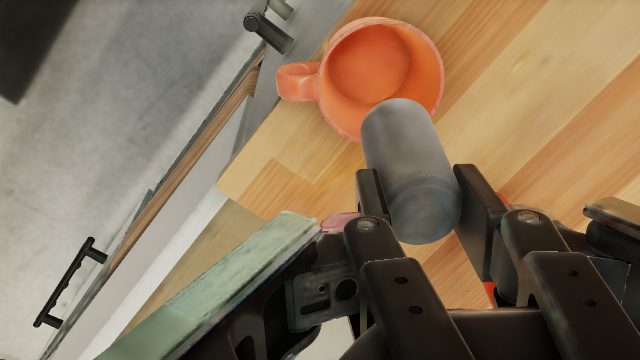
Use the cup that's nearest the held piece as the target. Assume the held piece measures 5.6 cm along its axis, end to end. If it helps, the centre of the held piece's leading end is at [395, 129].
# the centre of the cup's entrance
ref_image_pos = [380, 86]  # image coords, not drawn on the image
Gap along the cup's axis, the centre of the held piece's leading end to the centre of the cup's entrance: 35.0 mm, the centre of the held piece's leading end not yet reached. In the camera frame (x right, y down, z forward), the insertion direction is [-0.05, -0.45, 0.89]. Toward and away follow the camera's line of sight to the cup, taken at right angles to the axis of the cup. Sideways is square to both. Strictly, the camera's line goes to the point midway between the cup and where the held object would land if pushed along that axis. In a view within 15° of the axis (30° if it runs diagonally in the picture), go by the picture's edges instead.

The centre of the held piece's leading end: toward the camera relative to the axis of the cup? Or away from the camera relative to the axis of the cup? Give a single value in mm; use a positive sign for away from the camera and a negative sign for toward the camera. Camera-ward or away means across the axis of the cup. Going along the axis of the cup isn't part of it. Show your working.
Leading end at [395, 129], cup at [380, 86]
Gap along the axis ≈ 35.0 mm
Pushed straight in, it lands at [381, 101]
Its miss has a component of 14.2 px away from the camera
Scale that way ≈ 2.09 px/mm
Offset = 14.2 / 2.09 = 6.8 mm
Final answer: 6.8
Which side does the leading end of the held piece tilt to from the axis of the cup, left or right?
right
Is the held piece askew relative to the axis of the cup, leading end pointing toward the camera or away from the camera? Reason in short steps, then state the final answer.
If it were straight, the held piece would be seen about 24° from end-on
It's seen about 31° from end-on
Its rear end leans 31 - 24 = 7° away from the camera, so its leading end points toward the camera
Final answer: toward
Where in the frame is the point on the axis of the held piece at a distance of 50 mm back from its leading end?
[419, 207]
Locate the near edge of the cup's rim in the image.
[352, 32]
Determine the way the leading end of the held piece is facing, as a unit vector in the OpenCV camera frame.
[-0.03, -0.57, 0.82]
